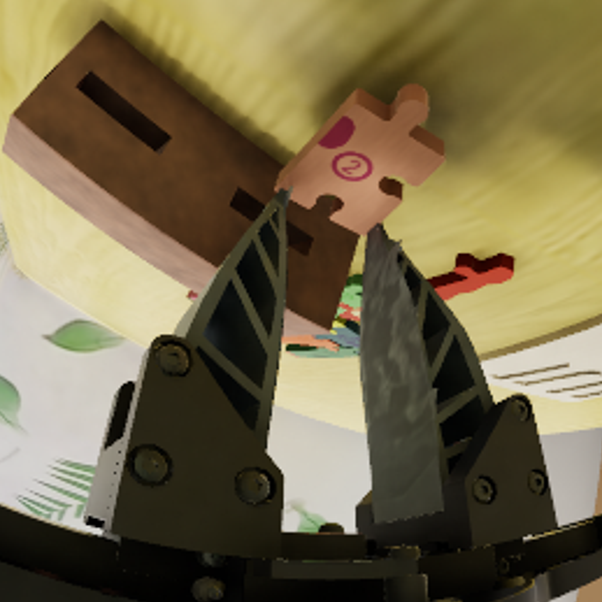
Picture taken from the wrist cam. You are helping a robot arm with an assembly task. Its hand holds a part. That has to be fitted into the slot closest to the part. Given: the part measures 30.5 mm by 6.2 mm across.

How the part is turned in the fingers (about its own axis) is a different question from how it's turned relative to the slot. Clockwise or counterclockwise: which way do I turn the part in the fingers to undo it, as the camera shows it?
counterclockwise
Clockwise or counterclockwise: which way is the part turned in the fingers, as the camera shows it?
clockwise
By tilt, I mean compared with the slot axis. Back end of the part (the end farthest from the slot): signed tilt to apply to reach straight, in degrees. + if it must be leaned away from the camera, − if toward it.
-2°
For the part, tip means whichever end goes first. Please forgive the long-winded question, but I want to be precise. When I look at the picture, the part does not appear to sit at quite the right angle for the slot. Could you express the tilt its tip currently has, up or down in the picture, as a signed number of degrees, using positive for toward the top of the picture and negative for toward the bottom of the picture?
-14°
